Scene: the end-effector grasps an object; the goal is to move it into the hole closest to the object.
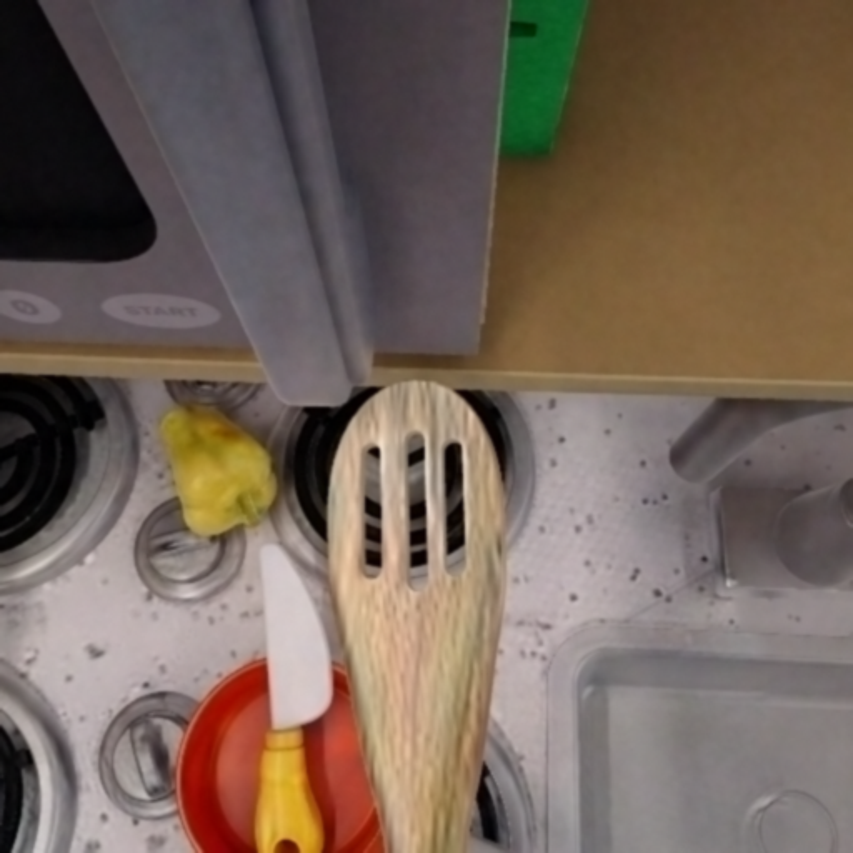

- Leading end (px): (410, 381)
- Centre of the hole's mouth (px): (457, 28)
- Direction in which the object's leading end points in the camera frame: [-0.03, -0.96, 0.29]
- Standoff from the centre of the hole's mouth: 75.0 mm
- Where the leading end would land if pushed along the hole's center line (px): (404, 59)

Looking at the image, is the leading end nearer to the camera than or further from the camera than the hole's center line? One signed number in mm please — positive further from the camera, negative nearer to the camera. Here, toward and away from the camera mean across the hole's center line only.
7.9

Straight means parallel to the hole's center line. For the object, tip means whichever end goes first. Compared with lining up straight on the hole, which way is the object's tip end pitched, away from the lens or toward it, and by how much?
Toward the lens, 4°
